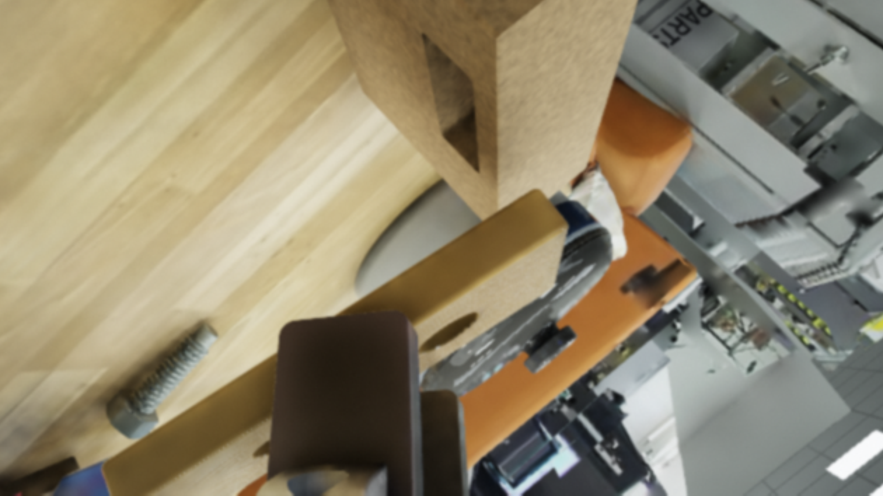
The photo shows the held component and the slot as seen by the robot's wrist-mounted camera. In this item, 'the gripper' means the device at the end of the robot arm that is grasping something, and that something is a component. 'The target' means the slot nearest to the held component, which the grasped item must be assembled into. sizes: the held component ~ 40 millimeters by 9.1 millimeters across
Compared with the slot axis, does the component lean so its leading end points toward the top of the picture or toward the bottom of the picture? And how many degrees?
down, 7 deg
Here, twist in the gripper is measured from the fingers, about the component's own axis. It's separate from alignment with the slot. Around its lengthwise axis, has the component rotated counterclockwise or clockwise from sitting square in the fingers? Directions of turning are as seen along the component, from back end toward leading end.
clockwise
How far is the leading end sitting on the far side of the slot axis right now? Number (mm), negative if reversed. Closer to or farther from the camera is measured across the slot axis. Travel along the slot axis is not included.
-7.6
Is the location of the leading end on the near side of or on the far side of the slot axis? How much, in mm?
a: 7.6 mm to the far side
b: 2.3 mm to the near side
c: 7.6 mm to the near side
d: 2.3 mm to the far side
c
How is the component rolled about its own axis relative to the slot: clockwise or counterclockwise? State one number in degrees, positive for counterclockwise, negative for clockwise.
+2
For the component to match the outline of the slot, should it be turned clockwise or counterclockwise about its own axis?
clockwise
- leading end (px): [548, 241]
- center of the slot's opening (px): [454, 112]
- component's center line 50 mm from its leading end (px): [331, 380]
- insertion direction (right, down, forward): [0.78, -0.62, 0.08]
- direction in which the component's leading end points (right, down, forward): [0.85, -0.53, 0.05]
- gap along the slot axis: 4.2 mm
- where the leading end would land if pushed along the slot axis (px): [564, 227]
